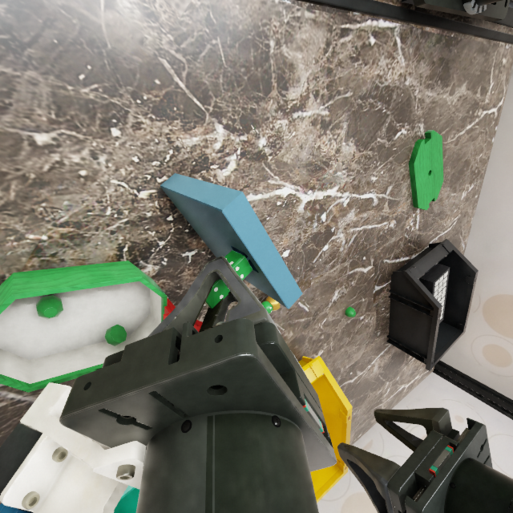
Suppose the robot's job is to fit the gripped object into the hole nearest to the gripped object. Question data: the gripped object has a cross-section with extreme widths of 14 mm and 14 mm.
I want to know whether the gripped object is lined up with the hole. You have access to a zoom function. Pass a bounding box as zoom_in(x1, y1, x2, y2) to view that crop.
zoom_in(170, 220, 270, 320)
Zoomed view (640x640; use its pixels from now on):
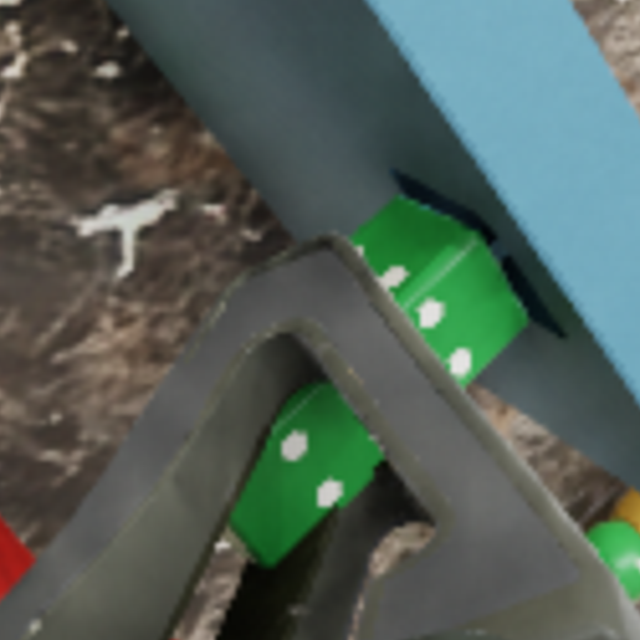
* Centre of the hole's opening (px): (475, 252)
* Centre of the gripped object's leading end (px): (466, 255)
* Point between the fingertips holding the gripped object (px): (335, 341)
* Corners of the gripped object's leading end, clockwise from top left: (395, 187), (480, 225), (537, 324), (452, 282)
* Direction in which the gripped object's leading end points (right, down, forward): [0.67, -0.66, 0.34]
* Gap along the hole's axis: 0.2 cm
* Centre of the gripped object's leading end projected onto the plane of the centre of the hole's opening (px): (477, 244)
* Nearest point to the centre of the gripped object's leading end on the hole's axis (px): (464, 263)
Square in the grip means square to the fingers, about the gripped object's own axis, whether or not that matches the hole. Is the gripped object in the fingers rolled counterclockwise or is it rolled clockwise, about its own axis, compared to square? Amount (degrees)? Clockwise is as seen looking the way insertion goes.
Clockwise, 1°
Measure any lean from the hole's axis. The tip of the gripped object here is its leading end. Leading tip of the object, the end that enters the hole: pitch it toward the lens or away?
Toward the lens
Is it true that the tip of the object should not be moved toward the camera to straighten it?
No
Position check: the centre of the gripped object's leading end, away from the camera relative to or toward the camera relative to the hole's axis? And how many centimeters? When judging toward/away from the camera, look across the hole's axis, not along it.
Unclear from this view: somewhere between 0.6 cm toward and 0.5 cm away. A closer look or another angle would help.
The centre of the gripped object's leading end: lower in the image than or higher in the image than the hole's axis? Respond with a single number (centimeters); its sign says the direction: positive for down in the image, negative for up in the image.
0.0
